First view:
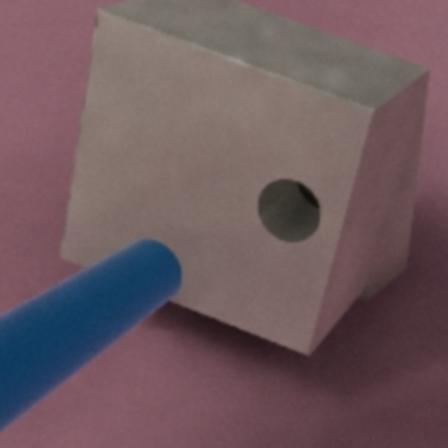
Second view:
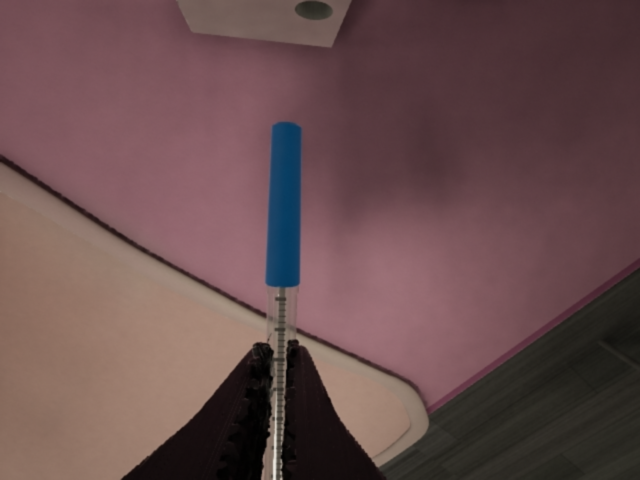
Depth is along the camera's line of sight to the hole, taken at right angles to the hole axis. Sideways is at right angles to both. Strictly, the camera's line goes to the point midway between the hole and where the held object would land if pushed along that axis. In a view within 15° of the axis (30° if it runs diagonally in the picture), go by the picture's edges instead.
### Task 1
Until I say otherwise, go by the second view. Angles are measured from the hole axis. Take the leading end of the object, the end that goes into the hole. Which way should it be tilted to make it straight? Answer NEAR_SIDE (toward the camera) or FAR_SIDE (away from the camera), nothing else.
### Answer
NEAR_SIDE

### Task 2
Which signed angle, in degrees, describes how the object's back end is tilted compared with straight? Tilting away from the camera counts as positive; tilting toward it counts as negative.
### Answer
-3.4°

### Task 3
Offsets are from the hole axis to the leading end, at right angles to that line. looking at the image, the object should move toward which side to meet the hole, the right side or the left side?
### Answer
the right side

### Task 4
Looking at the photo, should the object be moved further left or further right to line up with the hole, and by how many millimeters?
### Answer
Further right, 5.6 mm

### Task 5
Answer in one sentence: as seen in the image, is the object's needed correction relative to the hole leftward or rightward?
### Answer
Its needed correction is rightward.
